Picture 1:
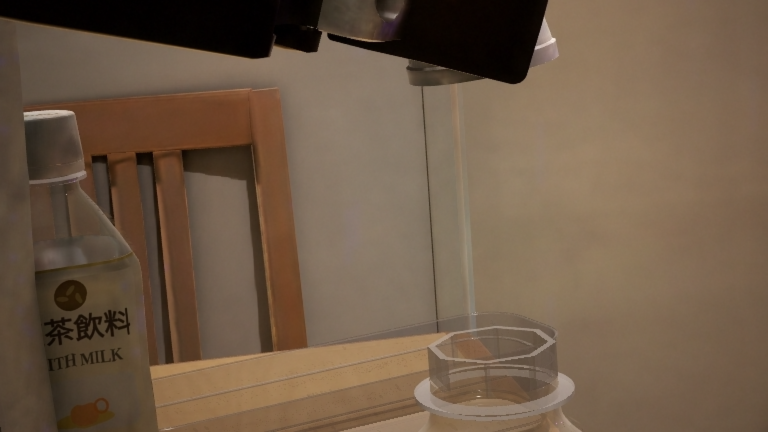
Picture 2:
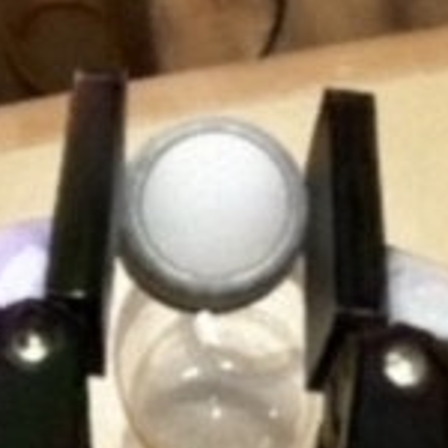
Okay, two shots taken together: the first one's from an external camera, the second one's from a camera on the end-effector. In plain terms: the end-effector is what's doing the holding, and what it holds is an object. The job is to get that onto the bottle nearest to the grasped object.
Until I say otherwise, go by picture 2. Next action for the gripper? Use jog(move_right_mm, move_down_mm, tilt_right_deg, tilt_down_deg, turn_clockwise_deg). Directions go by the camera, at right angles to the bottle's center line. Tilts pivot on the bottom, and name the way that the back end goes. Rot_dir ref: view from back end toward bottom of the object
jog(11.4, 1.6, -1, -8, 0)
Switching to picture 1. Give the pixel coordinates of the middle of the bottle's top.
[491, 343]
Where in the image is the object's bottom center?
[483, 70]
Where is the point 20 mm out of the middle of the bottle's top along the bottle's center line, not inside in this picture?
[485, 243]
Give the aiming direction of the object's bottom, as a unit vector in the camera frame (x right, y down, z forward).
[0.22, 0.95, 0.21]
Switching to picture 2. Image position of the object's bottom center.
[210, 217]
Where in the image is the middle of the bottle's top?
[257, 304]
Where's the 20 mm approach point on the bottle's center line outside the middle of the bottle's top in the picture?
[266, 280]
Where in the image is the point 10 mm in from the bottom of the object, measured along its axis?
[214, 206]
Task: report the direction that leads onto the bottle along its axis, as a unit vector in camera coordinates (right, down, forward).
[-0.05, 0.36, 0.93]
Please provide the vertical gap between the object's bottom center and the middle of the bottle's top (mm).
52
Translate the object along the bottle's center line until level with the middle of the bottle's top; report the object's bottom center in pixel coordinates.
[200, 296]
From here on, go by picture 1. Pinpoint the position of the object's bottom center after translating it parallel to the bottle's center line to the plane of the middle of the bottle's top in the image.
[498, 326]
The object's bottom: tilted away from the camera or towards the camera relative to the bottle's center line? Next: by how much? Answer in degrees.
1° away
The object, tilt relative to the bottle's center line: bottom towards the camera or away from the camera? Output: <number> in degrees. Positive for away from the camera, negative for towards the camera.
+1
